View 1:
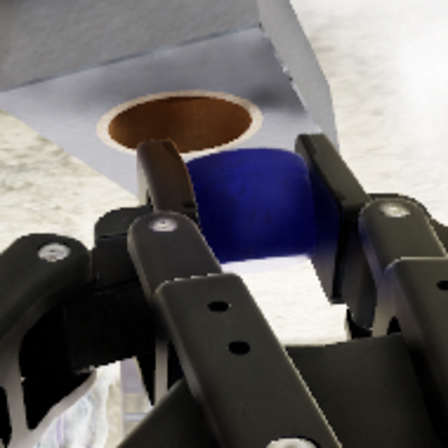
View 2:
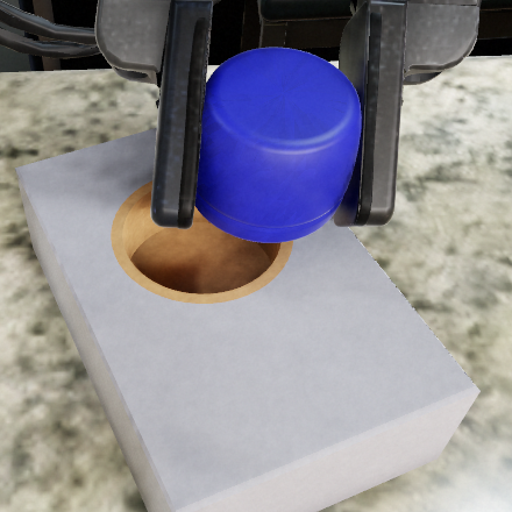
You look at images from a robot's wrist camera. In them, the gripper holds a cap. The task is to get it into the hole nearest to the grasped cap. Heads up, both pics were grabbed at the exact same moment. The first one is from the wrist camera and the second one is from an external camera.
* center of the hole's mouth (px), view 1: (180, 127)
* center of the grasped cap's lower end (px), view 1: (237, 164)
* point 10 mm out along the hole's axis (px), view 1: (182, 169)
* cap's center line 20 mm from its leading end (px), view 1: (246, 255)
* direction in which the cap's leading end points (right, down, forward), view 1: [-0.06, -0.96, 0.29]
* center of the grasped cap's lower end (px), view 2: (263, 186)
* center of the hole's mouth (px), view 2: (201, 232)
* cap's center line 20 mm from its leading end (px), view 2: (278, 109)
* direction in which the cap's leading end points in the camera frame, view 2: [-0.02, 0.52, 0.86]
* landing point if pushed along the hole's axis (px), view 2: (258, 223)
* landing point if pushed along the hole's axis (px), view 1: (232, 121)
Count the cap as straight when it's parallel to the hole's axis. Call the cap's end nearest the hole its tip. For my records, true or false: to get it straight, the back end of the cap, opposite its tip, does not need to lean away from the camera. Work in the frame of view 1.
True
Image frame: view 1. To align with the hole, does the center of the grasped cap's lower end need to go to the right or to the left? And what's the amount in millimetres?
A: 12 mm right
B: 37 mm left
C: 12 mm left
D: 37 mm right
C
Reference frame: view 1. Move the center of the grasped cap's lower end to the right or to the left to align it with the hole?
left
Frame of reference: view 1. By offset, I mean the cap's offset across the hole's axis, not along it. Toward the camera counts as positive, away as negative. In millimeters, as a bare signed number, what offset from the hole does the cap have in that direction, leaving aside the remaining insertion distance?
1
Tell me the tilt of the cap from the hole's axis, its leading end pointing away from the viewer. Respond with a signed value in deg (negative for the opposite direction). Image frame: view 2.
5.6
